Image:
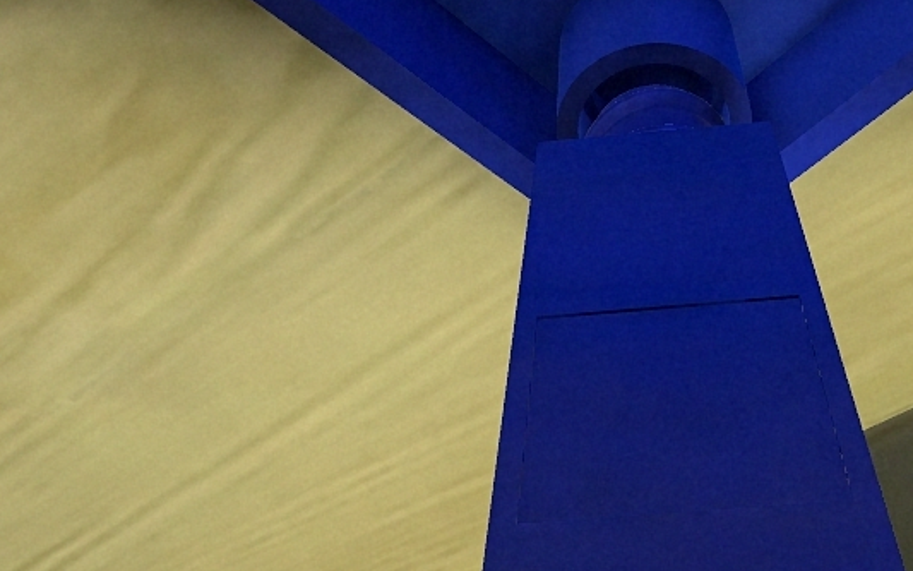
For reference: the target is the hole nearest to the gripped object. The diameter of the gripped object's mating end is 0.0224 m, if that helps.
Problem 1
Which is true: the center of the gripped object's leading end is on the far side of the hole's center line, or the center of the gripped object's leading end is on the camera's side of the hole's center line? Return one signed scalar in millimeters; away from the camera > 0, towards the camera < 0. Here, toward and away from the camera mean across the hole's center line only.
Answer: -2.2

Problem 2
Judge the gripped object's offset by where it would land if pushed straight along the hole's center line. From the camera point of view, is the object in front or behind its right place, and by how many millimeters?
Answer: In front, 2.2 mm

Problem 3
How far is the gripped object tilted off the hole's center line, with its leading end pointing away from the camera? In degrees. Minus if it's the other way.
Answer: 7

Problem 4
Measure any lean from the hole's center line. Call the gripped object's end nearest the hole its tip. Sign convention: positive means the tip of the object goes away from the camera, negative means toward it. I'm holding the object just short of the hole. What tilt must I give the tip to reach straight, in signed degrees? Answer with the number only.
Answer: -7

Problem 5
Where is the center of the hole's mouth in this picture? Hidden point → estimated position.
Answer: (654, 129)

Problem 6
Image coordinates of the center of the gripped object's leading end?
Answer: (655, 143)

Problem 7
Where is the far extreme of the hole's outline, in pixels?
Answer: (659, 190)

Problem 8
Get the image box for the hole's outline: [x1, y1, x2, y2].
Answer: [577, 62, 730, 190]

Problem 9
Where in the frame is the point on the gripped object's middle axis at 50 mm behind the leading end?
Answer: (672, 350)

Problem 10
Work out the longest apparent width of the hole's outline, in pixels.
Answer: 152 px

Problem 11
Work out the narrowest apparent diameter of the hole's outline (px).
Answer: 126 px

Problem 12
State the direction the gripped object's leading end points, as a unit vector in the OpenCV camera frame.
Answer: [0.00, -0.55, 0.84]

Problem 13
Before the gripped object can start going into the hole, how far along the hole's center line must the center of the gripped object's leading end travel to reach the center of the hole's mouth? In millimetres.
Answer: 7.0 mm

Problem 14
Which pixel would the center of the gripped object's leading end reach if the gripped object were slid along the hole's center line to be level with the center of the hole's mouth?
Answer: (653, 118)

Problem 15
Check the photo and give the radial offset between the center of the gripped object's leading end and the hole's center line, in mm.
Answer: 2.2 mm
